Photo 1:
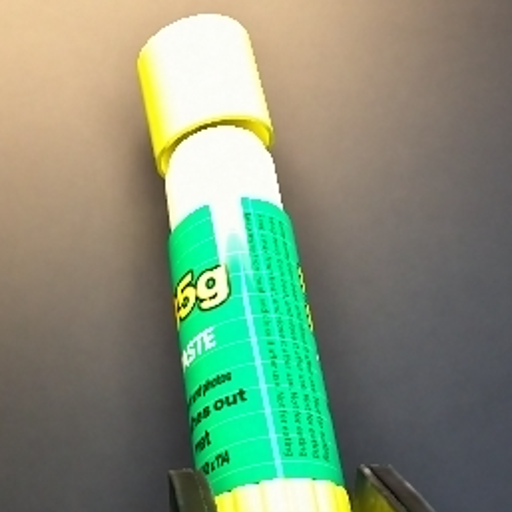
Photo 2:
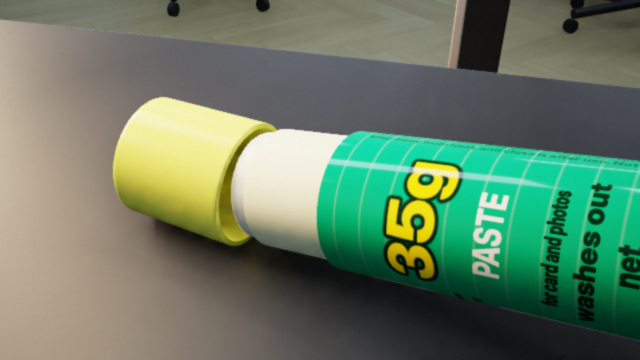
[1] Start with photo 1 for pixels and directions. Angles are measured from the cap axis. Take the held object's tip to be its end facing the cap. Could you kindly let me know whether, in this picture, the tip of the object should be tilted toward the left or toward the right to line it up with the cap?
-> The tip should be tilted toward the left.

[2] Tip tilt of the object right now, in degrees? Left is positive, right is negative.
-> -3°

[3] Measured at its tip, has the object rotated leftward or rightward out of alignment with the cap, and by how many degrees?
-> Rightward, 3°

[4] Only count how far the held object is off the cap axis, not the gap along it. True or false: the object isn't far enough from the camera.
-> True

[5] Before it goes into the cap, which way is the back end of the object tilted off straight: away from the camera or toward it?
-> The back end is tilted 12° toward the camera.

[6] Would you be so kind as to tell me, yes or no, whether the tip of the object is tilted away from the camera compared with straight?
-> Yes
